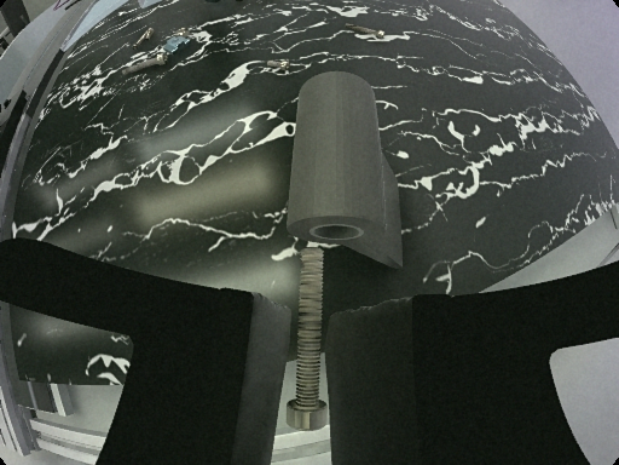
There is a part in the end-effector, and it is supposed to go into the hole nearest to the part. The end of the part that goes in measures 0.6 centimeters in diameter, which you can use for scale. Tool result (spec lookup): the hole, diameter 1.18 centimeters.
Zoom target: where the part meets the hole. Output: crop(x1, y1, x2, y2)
crop(200, 200, 370, 370)
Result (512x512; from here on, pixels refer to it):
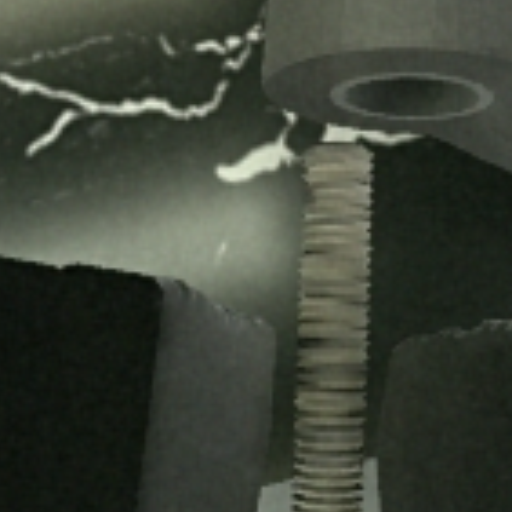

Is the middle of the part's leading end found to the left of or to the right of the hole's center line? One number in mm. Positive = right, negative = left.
-6

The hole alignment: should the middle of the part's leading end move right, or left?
right

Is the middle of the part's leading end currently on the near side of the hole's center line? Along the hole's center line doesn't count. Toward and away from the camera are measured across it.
no

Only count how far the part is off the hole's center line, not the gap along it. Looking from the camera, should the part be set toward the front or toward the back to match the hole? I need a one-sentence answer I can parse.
It should be set toward the front.

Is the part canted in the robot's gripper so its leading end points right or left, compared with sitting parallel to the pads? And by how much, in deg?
left, 2°
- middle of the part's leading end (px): [338, 147]
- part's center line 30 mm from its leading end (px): [327, 499]
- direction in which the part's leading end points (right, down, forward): [0.03, -0.95, 0.31]
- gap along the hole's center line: 4 mm
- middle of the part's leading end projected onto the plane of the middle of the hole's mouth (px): [340, 102]
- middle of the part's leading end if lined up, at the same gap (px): [410, 145]
